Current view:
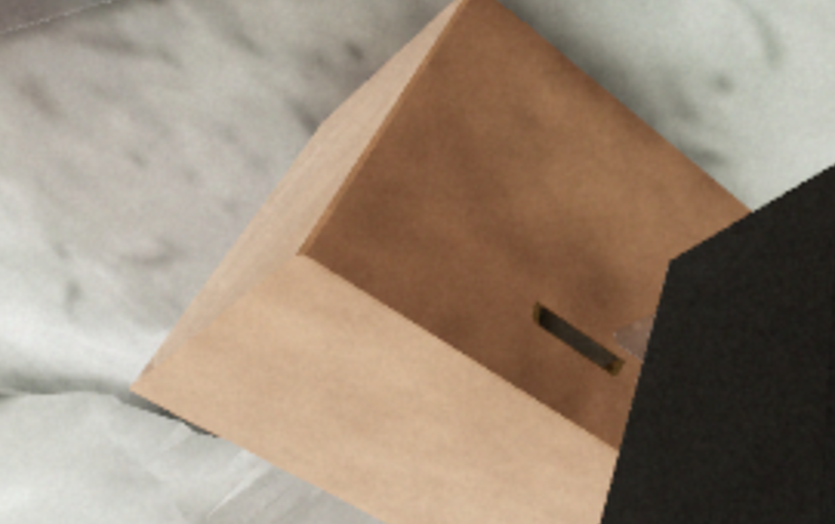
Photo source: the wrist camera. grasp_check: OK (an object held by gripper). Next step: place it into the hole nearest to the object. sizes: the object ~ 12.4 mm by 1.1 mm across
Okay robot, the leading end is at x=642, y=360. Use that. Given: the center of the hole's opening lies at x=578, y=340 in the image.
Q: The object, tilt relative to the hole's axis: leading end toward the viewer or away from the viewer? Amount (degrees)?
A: Away, 2 degrees
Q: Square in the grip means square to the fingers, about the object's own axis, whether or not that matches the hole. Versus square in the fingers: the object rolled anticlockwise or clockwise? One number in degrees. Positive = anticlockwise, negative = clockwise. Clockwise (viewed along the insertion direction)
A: +1
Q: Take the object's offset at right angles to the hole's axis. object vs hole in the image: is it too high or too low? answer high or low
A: low
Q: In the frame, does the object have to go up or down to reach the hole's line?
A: It has to go up in the frame.
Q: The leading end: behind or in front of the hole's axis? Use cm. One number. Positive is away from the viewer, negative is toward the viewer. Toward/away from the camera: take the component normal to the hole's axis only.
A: +0.3
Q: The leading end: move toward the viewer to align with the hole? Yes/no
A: Yes
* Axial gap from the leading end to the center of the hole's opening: 0.6 cm
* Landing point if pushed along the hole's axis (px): x=610, y=375
